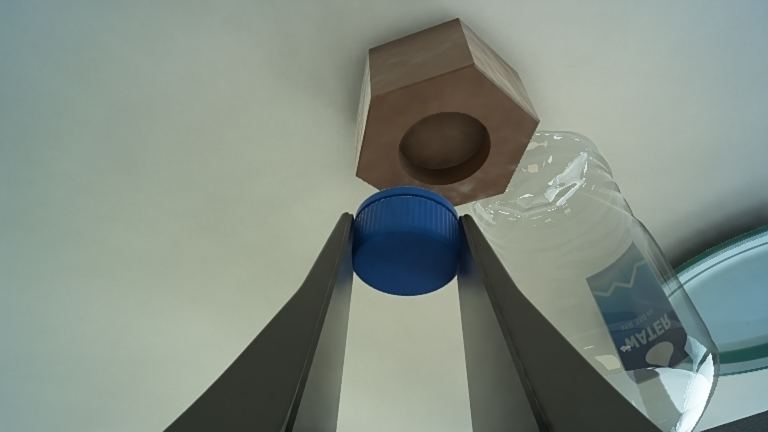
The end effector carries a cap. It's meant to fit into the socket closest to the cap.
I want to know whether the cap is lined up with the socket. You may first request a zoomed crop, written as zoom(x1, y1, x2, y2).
zoom(290, 90, 570, 370)
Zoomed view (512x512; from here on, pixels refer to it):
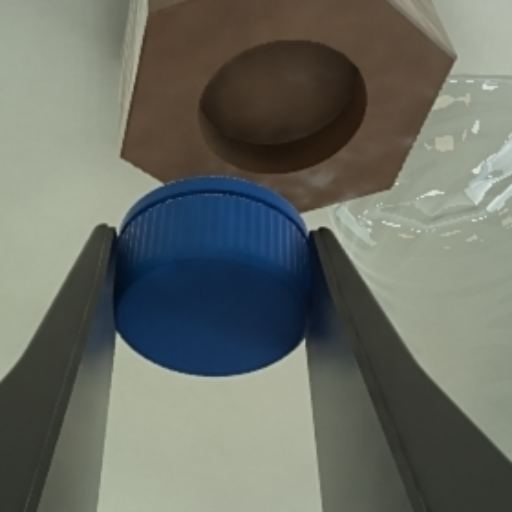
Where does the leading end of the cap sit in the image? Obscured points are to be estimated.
[213, 246]
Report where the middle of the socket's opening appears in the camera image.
[282, 111]
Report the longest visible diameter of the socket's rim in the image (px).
171 px
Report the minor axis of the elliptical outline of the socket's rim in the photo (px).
131 px
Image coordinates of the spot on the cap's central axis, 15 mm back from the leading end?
[210, 321]
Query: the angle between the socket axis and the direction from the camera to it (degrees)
39°
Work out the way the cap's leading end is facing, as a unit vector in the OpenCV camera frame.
[0.06, -0.71, 0.70]
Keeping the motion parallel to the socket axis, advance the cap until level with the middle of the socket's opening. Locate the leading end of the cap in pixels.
[199, 114]
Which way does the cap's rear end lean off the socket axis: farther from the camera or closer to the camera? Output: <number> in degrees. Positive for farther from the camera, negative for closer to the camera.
-1
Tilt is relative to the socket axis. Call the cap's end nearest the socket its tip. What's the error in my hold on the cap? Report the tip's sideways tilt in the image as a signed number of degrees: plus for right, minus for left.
6°
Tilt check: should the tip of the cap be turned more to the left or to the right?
left
